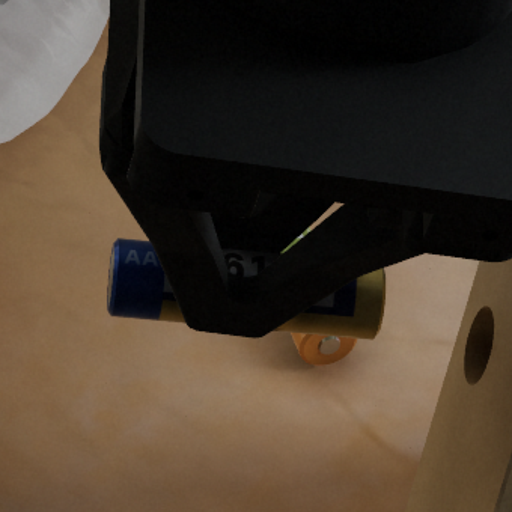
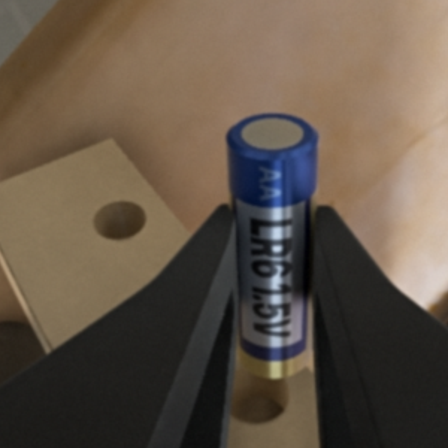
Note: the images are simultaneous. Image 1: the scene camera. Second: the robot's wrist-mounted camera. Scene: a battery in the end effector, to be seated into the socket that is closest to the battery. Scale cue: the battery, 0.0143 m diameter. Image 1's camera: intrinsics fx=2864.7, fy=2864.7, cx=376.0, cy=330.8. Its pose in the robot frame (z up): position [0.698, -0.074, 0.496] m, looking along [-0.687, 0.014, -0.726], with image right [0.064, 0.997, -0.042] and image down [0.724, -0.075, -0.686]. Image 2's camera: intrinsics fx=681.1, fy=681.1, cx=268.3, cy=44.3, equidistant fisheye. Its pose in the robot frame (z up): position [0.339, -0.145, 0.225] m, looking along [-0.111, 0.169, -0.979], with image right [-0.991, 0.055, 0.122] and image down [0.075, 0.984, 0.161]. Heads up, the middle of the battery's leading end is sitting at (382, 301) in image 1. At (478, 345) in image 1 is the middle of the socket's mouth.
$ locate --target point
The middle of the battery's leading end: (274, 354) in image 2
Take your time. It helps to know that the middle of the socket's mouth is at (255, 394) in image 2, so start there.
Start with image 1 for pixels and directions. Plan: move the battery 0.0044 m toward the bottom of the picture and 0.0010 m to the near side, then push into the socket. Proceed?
Not yet. Swing the battery's tail end 6° toward the top of the picture and 7° to the near side, pivoting on its leading end. Then make that move, and guide it straight in.
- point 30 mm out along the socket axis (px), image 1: (327, 314)
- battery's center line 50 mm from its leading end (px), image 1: (113, 277)
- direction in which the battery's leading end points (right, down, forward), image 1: [0.98, 0.09, 0.16]
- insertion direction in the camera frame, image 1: [0.94, 0.19, 0.29]
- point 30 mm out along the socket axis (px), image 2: (252, 317)
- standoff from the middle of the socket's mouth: 0.0199 m
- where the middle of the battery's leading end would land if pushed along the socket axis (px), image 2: (274, 401)
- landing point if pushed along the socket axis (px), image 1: (482, 322)
